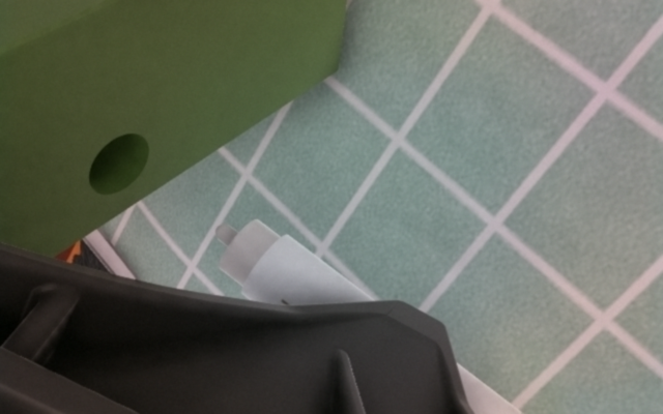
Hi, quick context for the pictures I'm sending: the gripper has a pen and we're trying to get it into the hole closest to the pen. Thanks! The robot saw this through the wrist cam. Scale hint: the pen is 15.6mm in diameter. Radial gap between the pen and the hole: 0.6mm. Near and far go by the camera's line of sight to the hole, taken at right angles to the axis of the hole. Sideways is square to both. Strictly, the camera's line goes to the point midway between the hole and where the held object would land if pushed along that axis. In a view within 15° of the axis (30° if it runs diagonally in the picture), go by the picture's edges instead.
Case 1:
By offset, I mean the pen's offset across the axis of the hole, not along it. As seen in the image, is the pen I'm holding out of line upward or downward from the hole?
upward
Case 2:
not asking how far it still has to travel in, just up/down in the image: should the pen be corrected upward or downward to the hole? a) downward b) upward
a
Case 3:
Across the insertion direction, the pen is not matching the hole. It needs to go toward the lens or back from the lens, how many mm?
Back from the lens, 1.9 mm.
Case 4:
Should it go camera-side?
No.
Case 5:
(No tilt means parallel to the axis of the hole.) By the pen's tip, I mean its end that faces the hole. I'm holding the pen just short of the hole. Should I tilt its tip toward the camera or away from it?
Away from the camera.
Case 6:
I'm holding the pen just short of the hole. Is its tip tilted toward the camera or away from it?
Toward the camera.
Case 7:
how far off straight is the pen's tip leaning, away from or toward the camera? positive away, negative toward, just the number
-12°
